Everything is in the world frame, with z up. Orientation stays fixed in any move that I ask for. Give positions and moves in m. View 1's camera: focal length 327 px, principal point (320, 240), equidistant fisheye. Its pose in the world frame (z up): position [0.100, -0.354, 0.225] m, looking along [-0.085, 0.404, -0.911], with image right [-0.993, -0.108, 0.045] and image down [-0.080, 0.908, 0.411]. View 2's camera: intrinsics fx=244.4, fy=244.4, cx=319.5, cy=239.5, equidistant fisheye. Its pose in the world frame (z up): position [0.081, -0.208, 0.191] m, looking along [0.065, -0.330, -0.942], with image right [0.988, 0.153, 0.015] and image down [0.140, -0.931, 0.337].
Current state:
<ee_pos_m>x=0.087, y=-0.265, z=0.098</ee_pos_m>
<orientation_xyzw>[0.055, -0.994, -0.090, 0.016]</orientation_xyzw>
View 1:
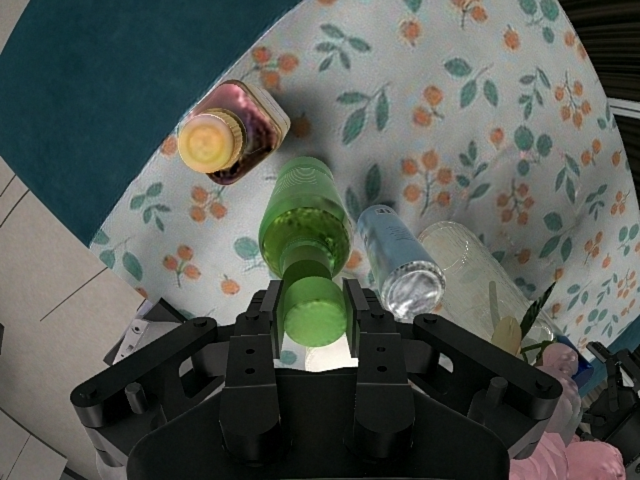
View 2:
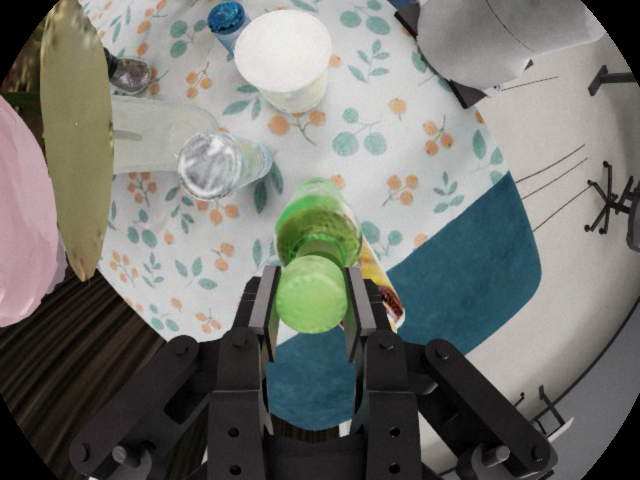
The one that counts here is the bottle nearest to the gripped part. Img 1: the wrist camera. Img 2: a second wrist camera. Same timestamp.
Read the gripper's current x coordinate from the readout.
0.087

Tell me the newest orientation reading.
[0.055, -0.994, -0.090, 0.016]

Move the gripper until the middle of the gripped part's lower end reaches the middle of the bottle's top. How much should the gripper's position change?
x=0.003, y=-0.002, z=-0.015

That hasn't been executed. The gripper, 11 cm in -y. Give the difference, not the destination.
x=0.000, y=-0.110, z=0.000
